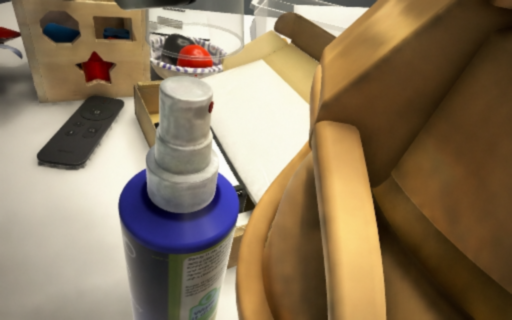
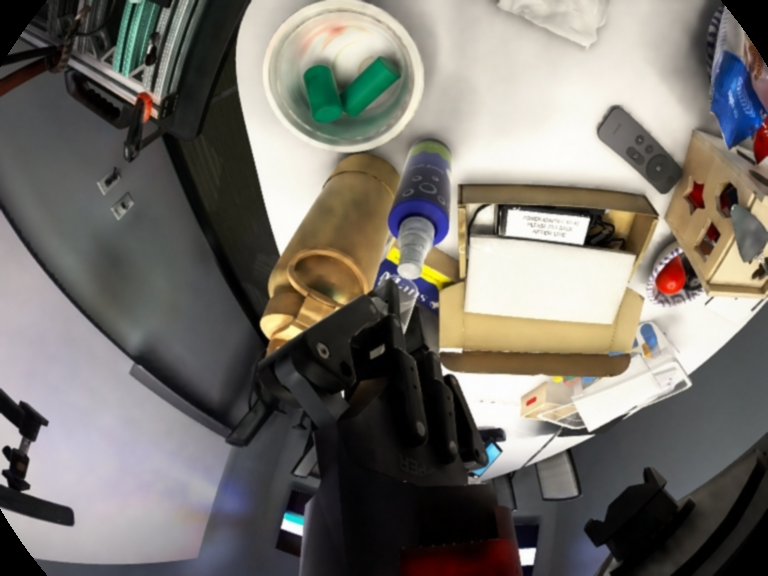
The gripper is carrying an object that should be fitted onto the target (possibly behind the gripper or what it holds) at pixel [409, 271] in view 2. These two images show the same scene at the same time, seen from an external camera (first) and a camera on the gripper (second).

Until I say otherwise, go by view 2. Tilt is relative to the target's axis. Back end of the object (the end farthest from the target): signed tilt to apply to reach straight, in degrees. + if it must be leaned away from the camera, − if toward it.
4°
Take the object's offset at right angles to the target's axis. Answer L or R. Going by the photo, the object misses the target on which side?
L
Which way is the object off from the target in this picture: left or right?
left
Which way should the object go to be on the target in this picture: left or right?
right
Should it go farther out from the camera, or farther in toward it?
Farther in toward the camera, 1.5 mm.
